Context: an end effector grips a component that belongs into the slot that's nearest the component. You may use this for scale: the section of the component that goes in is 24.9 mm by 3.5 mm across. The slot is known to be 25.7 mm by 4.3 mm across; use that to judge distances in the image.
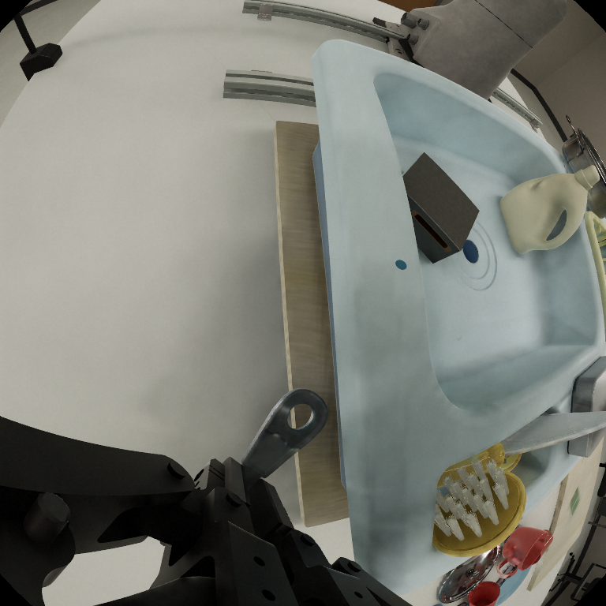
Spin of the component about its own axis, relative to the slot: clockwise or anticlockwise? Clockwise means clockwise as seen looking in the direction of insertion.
clockwise
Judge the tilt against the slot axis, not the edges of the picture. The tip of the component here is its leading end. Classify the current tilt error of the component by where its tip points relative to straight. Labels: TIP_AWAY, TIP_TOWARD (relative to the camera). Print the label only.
TIP_AWAY
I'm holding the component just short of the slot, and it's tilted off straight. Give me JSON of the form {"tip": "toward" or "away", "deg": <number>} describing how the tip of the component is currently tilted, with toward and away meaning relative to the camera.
{"tip": "away", "deg": 4}
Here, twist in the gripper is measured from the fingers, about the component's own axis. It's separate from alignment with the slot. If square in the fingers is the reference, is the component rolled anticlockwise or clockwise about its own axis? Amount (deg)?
clockwise, 11°
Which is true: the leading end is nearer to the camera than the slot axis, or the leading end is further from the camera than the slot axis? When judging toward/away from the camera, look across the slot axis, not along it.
further
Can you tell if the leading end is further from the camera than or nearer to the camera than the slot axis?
further
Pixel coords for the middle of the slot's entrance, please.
(431, 231)
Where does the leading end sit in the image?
(318, 395)
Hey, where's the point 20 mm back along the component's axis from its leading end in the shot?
(289, 430)
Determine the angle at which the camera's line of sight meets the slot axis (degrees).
46°
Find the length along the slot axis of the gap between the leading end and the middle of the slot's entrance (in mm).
106 mm
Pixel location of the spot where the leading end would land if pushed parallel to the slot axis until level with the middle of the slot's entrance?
(427, 239)
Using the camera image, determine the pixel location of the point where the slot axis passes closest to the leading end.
(317, 393)
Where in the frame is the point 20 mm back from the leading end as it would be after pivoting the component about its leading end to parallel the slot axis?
(289, 430)
